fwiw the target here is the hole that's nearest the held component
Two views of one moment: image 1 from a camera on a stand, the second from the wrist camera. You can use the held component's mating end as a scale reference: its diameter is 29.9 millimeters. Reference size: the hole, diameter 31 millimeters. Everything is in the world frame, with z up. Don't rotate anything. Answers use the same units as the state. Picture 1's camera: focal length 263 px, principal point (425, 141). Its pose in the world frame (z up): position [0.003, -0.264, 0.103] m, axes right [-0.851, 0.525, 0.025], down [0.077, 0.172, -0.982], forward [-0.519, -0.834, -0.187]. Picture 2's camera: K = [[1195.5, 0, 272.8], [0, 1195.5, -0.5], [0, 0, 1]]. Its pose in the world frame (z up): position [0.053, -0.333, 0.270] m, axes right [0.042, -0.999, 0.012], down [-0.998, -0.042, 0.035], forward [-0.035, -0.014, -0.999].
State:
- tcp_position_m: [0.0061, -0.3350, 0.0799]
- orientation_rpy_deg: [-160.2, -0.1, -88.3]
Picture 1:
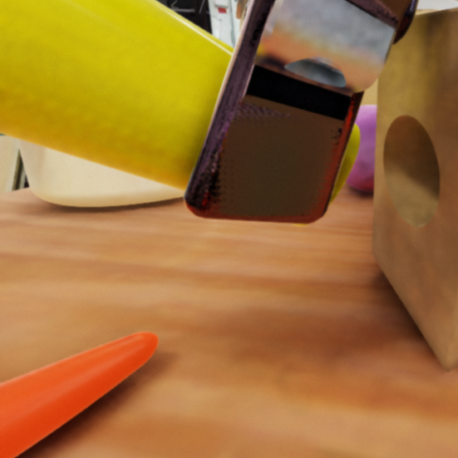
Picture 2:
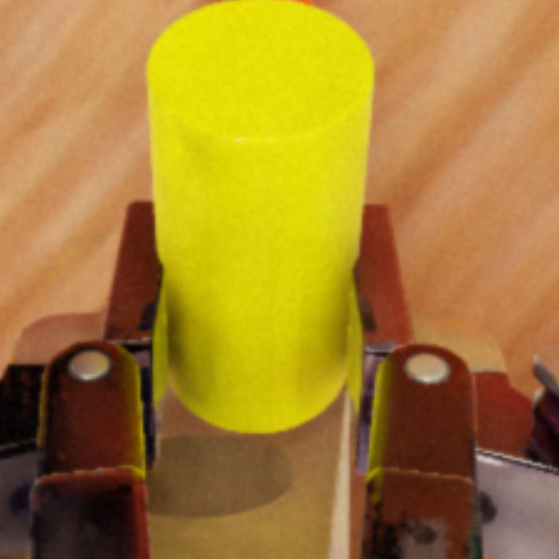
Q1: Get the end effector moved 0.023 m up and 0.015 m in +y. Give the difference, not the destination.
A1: [0.0000, 0.0150, 0.0230]
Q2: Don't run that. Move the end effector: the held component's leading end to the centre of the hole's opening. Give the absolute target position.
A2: [-0.0137, -0.3265, 0.0796]
